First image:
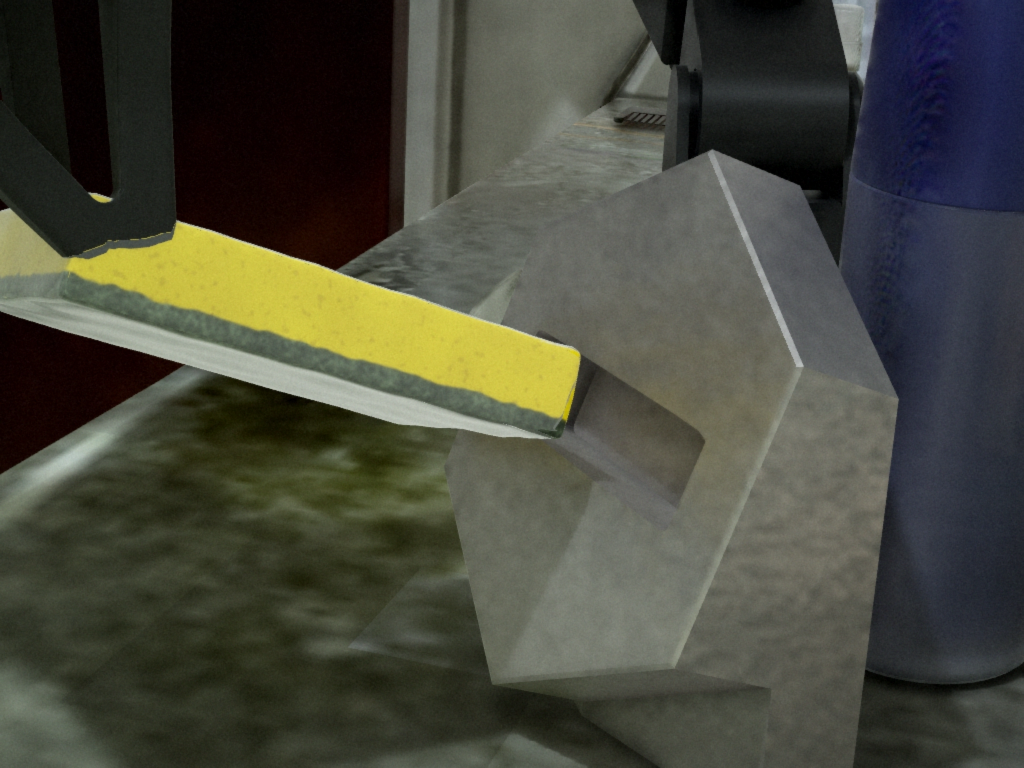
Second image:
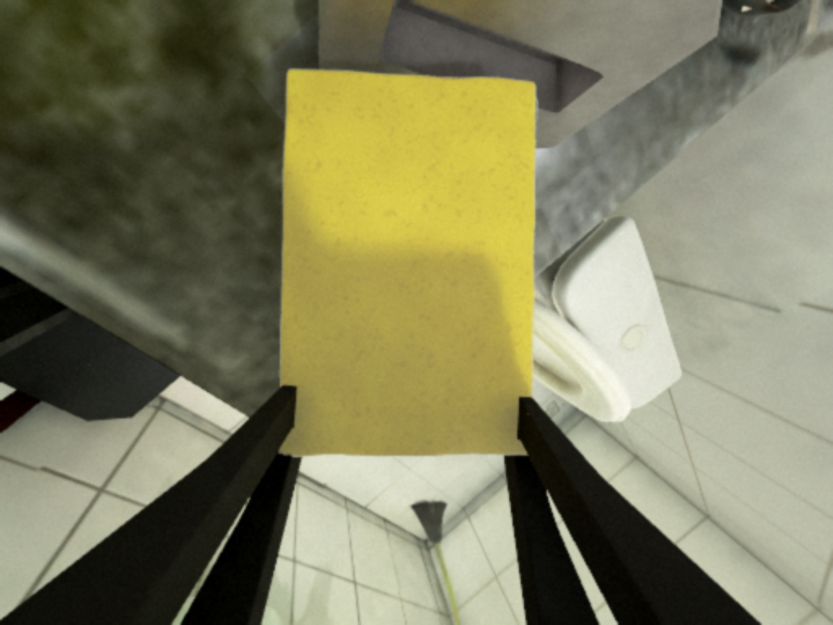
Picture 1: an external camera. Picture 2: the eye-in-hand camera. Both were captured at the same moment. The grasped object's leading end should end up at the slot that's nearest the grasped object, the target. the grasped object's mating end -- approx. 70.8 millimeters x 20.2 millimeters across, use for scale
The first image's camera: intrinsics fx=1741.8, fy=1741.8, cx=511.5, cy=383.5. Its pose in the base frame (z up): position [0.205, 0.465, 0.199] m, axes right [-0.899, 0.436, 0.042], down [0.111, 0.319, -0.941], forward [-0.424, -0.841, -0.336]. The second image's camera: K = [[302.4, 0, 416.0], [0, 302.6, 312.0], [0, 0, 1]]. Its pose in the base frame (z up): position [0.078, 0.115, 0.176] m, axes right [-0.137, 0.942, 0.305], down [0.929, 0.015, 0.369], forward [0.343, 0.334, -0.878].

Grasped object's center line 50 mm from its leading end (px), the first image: (284, 330)
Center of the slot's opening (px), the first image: (597, 423)
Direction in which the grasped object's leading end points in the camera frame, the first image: [0.82, 0.25, 0.52]
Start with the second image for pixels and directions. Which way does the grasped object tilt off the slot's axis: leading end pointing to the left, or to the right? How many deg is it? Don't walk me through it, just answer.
0°
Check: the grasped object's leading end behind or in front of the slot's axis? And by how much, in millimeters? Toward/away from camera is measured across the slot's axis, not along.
In front, 6.8 mm
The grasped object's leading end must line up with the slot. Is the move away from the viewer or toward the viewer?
Away
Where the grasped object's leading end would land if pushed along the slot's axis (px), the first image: (532, 404)
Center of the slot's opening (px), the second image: (494, 67)
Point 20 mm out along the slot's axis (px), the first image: (518, 400)
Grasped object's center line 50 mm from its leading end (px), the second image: (409, 257)
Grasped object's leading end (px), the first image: (487, 391)
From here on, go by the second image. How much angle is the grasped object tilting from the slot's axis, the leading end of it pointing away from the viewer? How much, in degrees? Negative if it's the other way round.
0
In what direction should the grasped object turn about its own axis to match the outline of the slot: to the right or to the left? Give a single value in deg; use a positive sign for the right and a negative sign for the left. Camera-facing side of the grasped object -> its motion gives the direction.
17
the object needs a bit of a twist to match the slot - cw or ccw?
cw
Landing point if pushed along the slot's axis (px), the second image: (413, 56)
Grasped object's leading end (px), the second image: (412, 95)
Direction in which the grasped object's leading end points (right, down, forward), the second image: [0.02, -1.00, 0.01]
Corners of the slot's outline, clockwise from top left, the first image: (538, 327), (708, 435), (666, 535), (504, 412)
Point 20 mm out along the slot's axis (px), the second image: (493, 130)
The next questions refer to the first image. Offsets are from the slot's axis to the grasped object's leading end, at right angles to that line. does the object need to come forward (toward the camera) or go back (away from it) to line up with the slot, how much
forward, 26.3 mm
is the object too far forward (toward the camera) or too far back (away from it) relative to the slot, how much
too far back, 26.3 mm
